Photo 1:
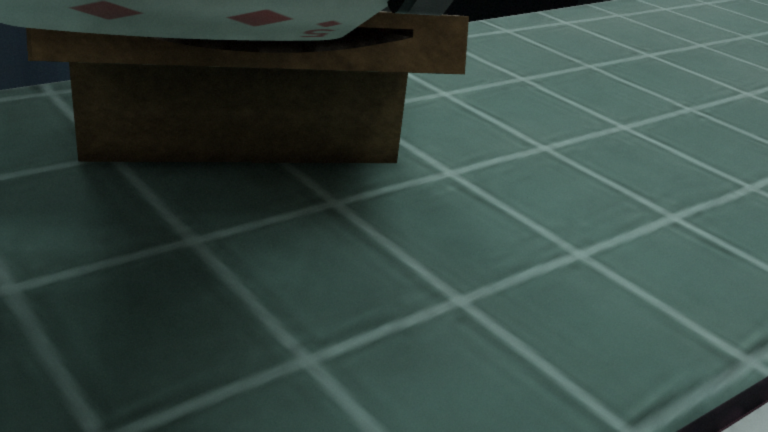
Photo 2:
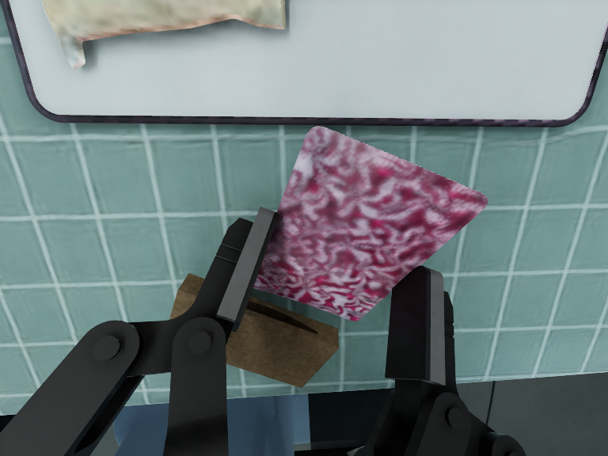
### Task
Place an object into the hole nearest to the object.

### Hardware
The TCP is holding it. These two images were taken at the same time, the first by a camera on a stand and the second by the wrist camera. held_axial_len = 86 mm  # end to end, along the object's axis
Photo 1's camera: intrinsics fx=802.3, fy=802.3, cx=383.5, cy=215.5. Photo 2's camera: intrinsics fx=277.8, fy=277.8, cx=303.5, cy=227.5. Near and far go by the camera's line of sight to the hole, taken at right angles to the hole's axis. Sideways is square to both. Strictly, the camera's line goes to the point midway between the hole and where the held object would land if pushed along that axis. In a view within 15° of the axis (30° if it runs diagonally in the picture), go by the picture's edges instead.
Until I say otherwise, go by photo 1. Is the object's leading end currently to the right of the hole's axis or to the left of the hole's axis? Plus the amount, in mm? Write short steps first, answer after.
Leading end at [179, 34], hole at [261, 37]
Gap along the axis ≈ 14.9 mm
Pushed straight in, it lands at [181, 31]
Its miss has a component of 80.0 px left
Scale that way ≈ 5.29 px/mm
Offset = 80.0 / 5.29 = 15.1 mm
Answer: 15.1 mm left
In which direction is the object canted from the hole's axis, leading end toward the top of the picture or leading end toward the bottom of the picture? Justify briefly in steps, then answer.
Leading end at [179, 34]
20 mm back along its center line: [184, 13]
If it were straight, that would be at [175, 40]
The difference has a component of 27.1 px toward the top of the picture
At about 6.91 px/mm, that's 27.1 / 6.91 = 3.9 mm
Its back end leans asin(3.9 / 20) = 11° that way, so its leading end points toward the bottom of the picture
Answer: Down
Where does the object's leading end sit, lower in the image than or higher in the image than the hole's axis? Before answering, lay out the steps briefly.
Leading end at [179, 34], hole at [261, 37]
Gap along the axis ≈ 14.9 mm
Pushed straight in, it lands at [181, 31]
Its miss has a component of 6.9 px toward the top of the picture
Scale that way ≈ 5.33 px/mm
Offset = 6.9 / 5.33 = 1.3 mm
Answer: Higher
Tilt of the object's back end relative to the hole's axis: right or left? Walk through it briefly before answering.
Leading end at [179, 34]
20 mm back along its center line: [184, 13]
If it were straight, that would be at [175, 40]
The difference has a component of 10.3 px right
At about 6.91 px/mm, that's 10.3 / 6.91 = 1.5 mm
Its back end leans asin(1.5 / 20) = 4° that way, so its leading end points left
Answer: Right
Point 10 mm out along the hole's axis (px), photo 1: [265, 40]
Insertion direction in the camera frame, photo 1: [-0.22, -0.25, 0.94]
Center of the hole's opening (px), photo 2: [264, 310]
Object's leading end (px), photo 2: [303, 304]
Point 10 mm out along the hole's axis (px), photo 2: [271, 298]
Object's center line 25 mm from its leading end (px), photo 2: [323, 277]
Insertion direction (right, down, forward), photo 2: [-0.41, 0.74, 0.53]
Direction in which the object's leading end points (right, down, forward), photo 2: [-0.33, 0.64, 0.69]
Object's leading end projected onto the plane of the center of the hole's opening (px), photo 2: [291, 321]
